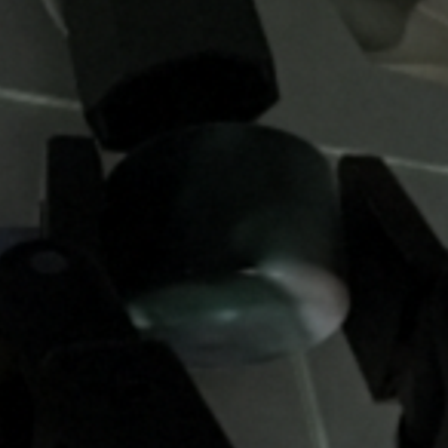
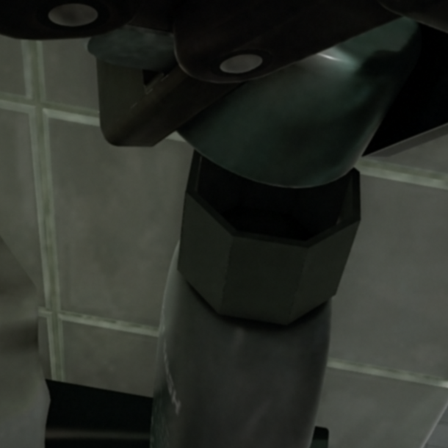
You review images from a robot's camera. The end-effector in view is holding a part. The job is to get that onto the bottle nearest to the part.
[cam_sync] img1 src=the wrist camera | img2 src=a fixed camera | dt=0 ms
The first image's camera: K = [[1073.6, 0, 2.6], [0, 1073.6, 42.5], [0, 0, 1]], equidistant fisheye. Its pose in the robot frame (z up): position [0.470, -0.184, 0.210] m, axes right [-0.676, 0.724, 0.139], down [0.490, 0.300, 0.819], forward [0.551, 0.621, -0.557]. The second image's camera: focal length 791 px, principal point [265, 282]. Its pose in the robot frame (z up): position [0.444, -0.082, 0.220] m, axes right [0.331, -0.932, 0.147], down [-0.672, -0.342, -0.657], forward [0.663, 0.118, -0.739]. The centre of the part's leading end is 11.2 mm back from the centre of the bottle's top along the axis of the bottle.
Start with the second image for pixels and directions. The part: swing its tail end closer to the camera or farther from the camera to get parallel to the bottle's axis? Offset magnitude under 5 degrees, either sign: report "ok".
ok
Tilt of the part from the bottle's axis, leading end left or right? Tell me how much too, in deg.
left, 12 degrees
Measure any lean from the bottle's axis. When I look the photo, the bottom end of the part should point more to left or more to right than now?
right
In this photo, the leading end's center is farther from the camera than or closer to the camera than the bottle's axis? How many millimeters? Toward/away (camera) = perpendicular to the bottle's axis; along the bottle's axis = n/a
farther, 2.5 mm
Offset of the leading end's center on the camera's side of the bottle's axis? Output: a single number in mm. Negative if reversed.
-2.5
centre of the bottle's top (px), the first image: [186, 108]
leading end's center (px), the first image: [218, 184]
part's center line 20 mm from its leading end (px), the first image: [225, 305]
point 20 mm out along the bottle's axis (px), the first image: [217, 227]
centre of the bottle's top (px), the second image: [275, 181]
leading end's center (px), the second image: [256, 112]
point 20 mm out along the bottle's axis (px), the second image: [295, 81]
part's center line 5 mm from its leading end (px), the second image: [267, 87]
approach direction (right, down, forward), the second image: [-0.15, 0.66, 0.74]
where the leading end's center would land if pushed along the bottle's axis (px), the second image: [247, 166]
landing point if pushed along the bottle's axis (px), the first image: [201, 121]
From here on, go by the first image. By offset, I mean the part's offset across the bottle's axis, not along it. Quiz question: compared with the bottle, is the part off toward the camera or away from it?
Away from it
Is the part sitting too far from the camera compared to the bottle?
Yes
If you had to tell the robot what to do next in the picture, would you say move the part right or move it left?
I'd say move it left.
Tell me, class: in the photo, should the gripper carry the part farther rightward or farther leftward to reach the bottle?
It should carry it farther leftward.
